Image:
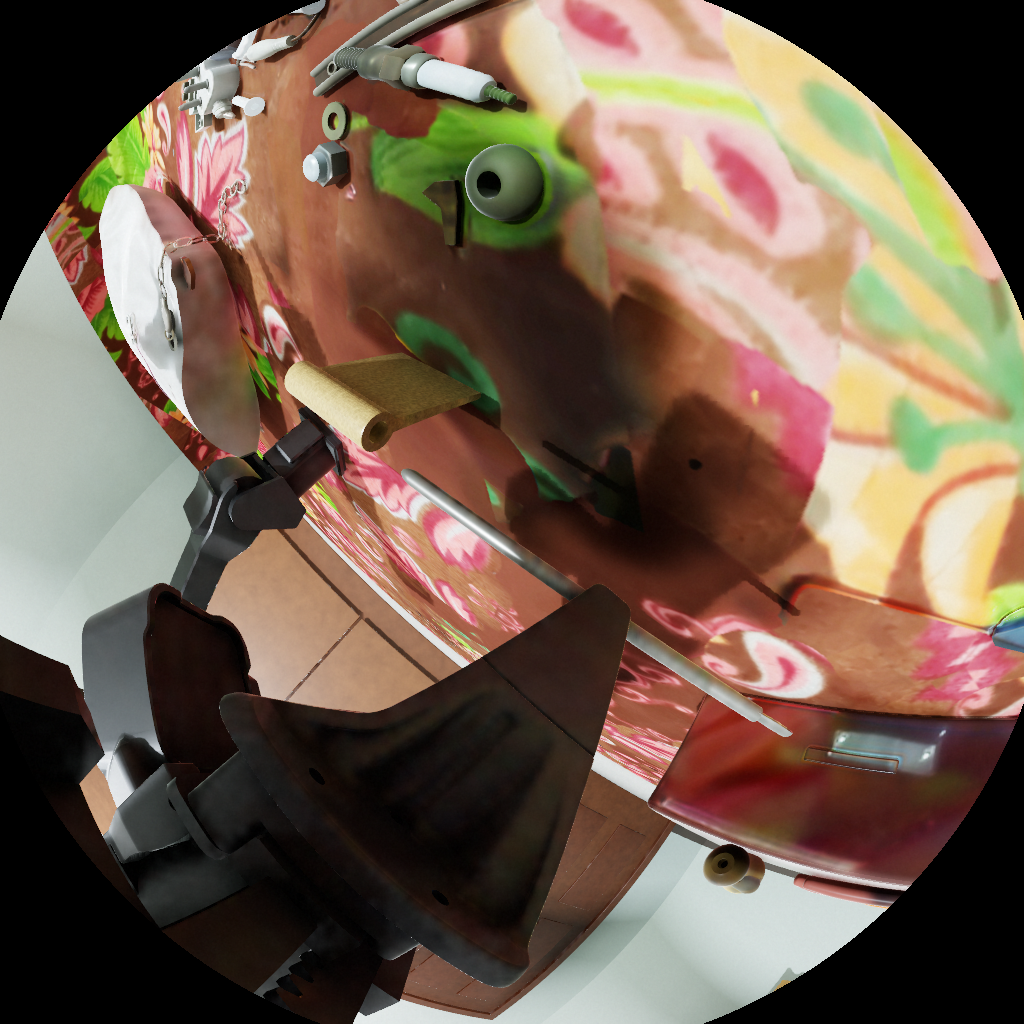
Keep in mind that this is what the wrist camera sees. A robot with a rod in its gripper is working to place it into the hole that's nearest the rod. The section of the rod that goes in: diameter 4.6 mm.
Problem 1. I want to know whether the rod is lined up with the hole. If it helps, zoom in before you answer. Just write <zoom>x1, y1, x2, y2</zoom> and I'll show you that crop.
<zoom>290, 310, 500, 520</zoom>
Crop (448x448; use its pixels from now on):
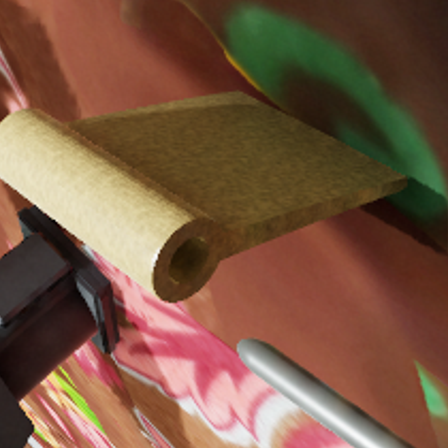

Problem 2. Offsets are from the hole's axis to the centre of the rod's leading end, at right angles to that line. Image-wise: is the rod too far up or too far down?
Too far down

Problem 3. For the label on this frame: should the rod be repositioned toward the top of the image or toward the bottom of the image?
Top

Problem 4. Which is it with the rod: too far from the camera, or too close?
Too close to the camera, 6.6 mm.

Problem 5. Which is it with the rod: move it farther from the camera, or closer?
Move it farther from the camera, 6.6 mm.

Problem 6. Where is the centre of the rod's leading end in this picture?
[240, 343]

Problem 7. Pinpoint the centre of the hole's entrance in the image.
[188, 261]

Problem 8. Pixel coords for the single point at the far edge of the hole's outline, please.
[201, 270]

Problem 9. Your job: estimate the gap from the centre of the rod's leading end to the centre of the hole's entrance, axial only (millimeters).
21.0 mm

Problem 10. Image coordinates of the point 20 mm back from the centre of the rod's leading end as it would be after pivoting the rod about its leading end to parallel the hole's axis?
[350, 422]

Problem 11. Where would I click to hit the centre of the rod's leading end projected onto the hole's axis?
[282, 325]

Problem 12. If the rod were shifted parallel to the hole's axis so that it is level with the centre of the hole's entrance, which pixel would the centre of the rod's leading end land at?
[146, 274]
